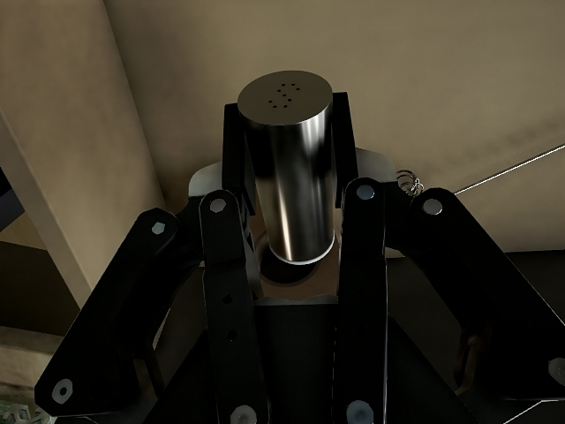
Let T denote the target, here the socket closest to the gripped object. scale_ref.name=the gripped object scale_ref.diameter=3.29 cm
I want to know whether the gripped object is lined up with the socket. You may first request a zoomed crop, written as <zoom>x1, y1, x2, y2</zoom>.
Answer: <zoom>150, 60, 430, 340</zoom>
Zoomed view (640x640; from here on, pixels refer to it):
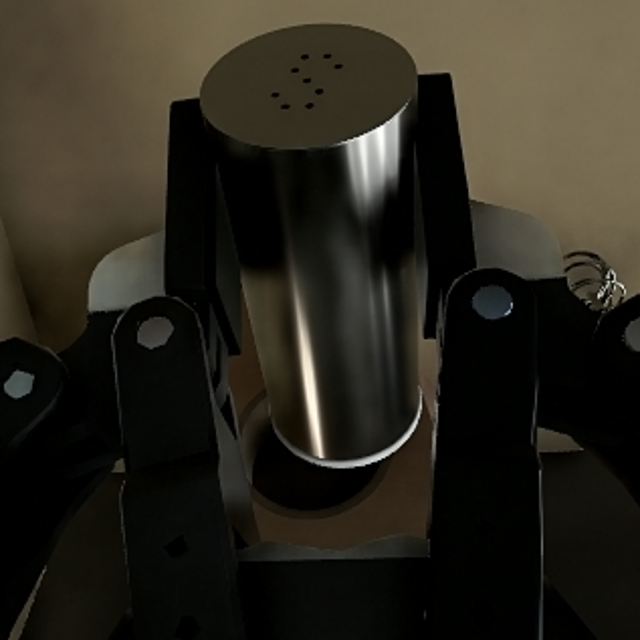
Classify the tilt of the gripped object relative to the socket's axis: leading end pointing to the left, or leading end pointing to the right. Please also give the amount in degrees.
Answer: 2° left
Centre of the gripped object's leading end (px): [345, 403]
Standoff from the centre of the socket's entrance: 16 mm
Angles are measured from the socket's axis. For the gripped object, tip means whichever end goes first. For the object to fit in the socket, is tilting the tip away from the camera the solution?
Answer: Yes
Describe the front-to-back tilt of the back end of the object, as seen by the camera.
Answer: Leaning away from the camera
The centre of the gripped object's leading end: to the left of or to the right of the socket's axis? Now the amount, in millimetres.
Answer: 9 mm right
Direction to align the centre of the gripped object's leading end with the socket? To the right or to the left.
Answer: Left
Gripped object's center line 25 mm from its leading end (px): [335, 328]
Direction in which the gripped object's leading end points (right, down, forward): [0.11, 0.64, 0.76]
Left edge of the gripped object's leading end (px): [270, 418]
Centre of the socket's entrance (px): [311, 442]
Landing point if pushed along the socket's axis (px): [350, 437]
